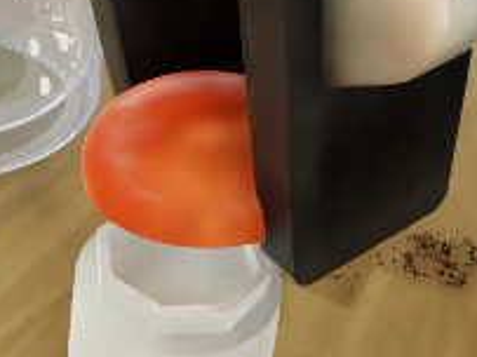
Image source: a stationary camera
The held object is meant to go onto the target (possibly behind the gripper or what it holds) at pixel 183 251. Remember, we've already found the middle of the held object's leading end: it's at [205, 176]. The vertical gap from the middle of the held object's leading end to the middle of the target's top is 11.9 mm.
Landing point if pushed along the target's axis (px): [195, 249]
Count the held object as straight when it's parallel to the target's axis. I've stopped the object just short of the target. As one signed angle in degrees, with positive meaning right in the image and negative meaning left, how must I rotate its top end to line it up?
6°
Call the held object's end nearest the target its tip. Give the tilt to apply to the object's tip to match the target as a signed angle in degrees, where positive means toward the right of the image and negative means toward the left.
-6°
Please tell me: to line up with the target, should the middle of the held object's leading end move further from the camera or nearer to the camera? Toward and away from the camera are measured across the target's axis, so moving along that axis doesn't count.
Nearer
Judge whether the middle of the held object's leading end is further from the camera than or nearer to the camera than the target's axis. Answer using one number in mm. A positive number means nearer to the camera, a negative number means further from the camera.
-0.7
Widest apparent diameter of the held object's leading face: 243 px
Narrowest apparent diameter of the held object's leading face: 132 px
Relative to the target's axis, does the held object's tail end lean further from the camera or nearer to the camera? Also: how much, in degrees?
Further, 4°
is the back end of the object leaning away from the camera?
yes
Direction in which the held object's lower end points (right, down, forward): [-0.01, 0.71, 0.71]
